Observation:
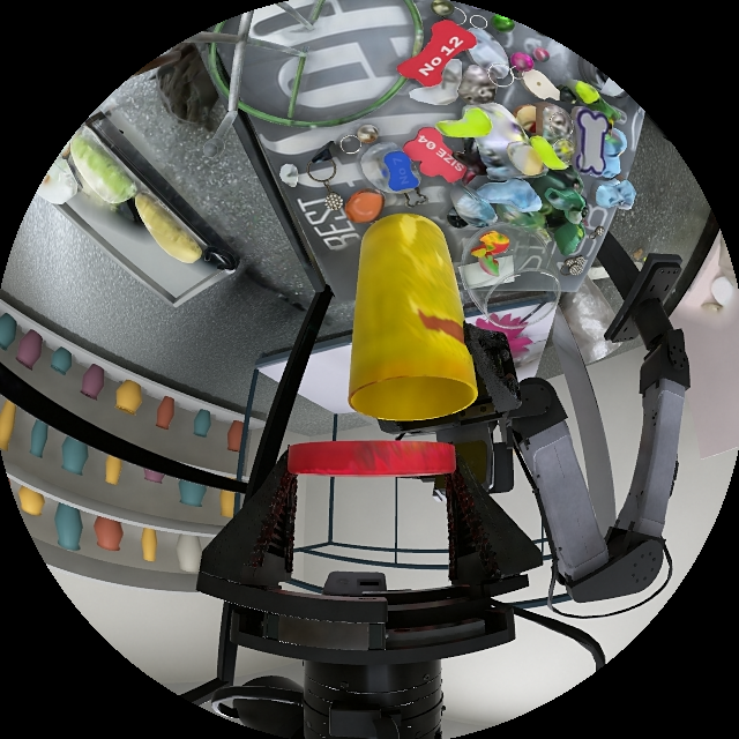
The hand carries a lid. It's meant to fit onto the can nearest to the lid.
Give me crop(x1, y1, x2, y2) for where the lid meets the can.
crop(120, 180, 540, 600)
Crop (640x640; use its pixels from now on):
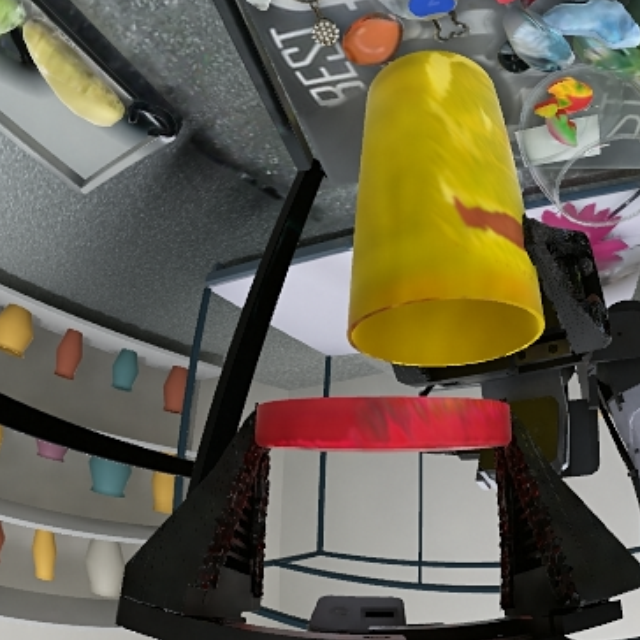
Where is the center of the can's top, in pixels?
(445, 339)
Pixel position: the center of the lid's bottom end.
(383, 415)
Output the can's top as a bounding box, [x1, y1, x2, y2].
[347, 296, 545, 366]
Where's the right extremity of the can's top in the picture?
(541, 335)
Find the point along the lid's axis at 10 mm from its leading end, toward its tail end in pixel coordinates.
(383, 442)
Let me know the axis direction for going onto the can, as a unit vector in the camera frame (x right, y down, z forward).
[0.02, -0.89, 0.45]
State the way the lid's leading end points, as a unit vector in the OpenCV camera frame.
[0.00, -0.91, 0.41]
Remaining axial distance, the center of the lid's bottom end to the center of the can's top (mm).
34.1 mm
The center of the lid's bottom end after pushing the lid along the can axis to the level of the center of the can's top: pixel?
(384, 325)
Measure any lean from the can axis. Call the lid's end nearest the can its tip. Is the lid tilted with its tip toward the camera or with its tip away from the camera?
It's tilted 2.8° with its tip toward the camera.
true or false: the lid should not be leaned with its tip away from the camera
false
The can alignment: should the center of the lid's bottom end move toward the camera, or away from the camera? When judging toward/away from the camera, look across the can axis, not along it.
Away
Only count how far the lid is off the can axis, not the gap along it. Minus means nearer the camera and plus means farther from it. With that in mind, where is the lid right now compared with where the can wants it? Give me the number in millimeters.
-17.1 mm
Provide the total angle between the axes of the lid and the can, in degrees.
2.9
